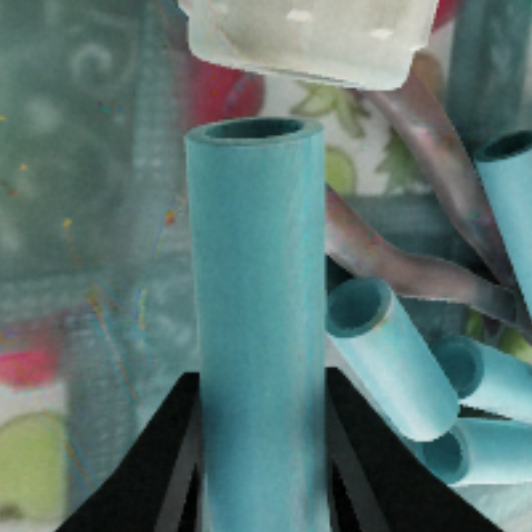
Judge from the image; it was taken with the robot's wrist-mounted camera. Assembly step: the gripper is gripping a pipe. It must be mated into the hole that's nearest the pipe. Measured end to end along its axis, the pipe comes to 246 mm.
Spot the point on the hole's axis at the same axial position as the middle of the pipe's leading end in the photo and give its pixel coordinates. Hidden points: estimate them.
(286, 127)

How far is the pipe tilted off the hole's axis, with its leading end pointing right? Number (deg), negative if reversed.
-11

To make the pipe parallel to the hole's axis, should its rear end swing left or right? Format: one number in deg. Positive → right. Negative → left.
-11

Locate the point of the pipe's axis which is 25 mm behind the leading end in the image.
(259, 279)

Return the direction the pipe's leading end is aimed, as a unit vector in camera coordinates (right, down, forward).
[-0.03, -0.96, -0.28]

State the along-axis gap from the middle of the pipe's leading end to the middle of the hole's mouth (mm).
8.6

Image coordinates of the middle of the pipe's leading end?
(254, 124)

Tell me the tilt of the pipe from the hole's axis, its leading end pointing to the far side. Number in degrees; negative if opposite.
-7

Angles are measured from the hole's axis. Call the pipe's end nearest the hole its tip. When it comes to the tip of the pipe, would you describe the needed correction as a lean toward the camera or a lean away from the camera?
Away

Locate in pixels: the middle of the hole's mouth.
(295, 74)

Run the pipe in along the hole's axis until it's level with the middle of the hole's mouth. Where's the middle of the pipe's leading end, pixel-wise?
(264, 66)

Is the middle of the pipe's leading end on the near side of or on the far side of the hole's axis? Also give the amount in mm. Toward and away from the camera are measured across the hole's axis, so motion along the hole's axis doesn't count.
Can't tell exactly from this view: probably between 13.0 mm to the near side and 17.0 mm to the far side. A closer look or another angle would help.
